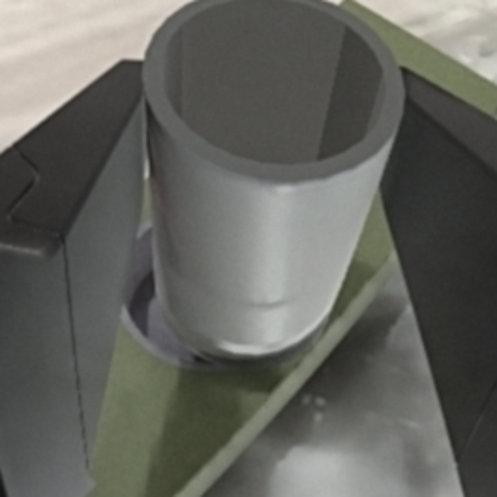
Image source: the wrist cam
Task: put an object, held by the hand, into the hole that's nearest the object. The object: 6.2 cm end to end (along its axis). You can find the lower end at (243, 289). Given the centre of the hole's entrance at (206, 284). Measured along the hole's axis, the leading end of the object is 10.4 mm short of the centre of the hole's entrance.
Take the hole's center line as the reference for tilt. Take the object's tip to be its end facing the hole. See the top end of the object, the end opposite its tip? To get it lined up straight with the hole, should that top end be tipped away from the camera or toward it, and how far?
Toward the camera, 2 degrees.
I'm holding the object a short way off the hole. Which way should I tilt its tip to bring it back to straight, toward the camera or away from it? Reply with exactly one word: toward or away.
away
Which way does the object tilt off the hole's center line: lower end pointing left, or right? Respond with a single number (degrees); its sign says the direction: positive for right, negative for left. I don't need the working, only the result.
0
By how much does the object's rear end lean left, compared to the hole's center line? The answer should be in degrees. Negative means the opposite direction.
0
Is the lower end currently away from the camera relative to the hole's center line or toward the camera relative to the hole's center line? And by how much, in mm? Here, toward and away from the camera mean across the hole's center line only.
5.2 mm toward
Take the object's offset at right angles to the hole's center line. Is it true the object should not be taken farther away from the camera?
No
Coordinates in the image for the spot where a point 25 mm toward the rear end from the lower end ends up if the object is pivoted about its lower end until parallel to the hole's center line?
(252, 229)
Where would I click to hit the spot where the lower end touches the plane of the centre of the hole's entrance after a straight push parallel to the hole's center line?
(240, 309)
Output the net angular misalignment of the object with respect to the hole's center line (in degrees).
2
